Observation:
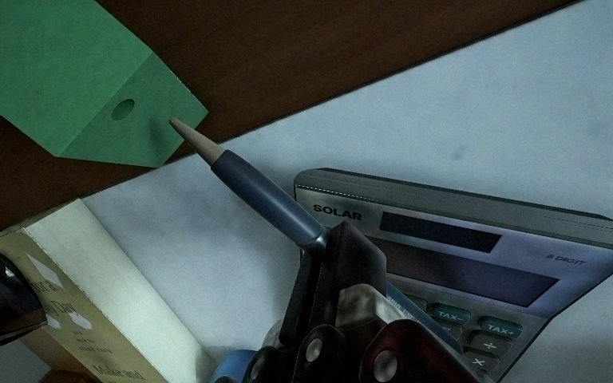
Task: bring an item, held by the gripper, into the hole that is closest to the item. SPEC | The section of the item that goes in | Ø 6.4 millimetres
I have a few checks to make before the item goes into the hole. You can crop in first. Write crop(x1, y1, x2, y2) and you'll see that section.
crop(60, 30, 230, 200)
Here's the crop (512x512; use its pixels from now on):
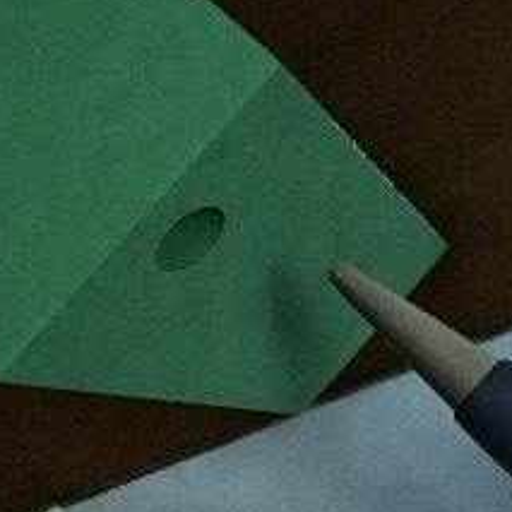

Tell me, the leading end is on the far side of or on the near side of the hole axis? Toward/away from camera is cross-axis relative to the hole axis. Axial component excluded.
Far side

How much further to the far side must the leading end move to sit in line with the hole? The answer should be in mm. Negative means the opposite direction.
-3.0
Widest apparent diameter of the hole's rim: 86 px
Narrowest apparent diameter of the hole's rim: 44 px
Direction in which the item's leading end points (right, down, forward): [-0.71, -0.64, -0.29]

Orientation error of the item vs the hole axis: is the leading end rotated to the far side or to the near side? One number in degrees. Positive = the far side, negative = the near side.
-10

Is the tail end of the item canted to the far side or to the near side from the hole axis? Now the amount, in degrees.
10 degrees to the far side

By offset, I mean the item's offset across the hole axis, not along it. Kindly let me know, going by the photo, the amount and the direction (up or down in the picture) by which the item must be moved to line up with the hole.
Down, 6.0 mm

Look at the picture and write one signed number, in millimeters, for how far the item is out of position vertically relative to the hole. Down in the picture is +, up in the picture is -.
-6.0 mm
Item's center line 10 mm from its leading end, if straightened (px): (417, 338)
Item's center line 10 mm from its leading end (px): (420, 341)
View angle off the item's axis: 80 degrees
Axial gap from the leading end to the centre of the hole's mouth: 8.7 mm
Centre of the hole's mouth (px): (190, 239)
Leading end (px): (330, 266)
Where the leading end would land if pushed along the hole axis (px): (253, 201)
